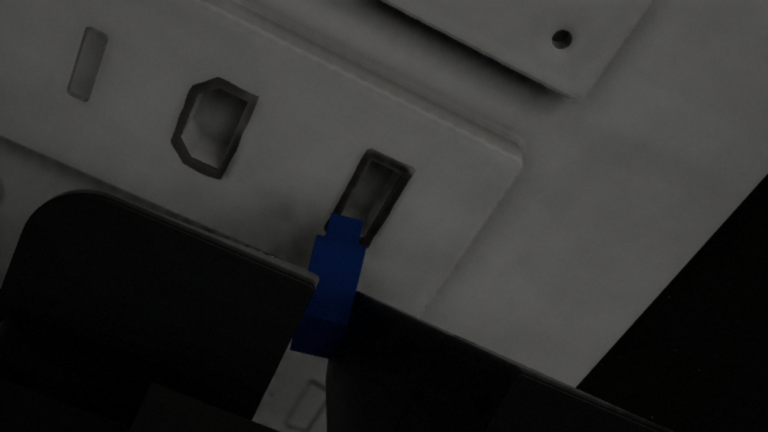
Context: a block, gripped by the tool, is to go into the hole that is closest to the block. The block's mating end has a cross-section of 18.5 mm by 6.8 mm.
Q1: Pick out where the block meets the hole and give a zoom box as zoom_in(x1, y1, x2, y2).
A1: zoom_in(200, 90, 490, 380)
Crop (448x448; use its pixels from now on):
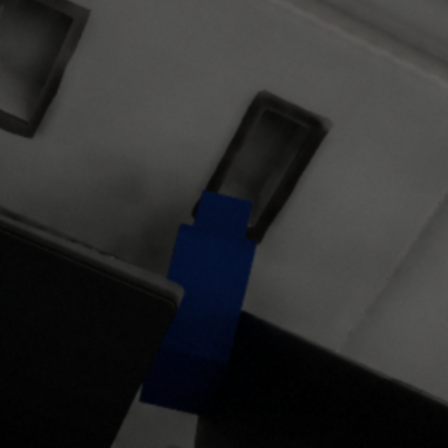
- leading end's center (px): x=215, y=248
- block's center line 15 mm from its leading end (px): x=197, y=321
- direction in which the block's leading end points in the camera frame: [0.10, -0.58, 0.81]
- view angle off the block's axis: 39.3°
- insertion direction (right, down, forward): [0.07, -0.53, 0.85]
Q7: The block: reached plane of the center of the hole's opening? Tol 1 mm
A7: no
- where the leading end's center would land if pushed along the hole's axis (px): x=224, y=204
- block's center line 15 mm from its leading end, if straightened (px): x=201, y=315
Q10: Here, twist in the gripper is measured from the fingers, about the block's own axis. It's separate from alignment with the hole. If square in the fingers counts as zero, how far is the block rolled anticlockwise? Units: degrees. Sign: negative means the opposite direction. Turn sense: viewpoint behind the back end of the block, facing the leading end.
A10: 12.7
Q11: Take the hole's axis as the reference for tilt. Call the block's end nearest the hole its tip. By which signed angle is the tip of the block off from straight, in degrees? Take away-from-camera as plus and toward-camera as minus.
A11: -4.1°
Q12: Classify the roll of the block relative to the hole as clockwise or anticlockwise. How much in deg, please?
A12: anticlockwise, 14.0°
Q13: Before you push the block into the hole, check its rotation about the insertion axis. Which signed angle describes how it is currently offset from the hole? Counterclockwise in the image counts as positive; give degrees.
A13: +14.0°
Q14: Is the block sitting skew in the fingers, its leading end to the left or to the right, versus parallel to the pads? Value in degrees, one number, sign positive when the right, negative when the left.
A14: -0.2
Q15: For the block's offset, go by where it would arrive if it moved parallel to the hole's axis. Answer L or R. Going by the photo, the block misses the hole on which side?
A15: L
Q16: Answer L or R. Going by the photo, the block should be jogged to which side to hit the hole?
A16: R
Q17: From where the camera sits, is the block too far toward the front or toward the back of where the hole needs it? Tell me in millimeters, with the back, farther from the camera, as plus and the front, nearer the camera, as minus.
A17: +7 mm
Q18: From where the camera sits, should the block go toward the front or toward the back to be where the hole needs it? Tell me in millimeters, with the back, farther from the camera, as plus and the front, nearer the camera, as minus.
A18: -7 mm
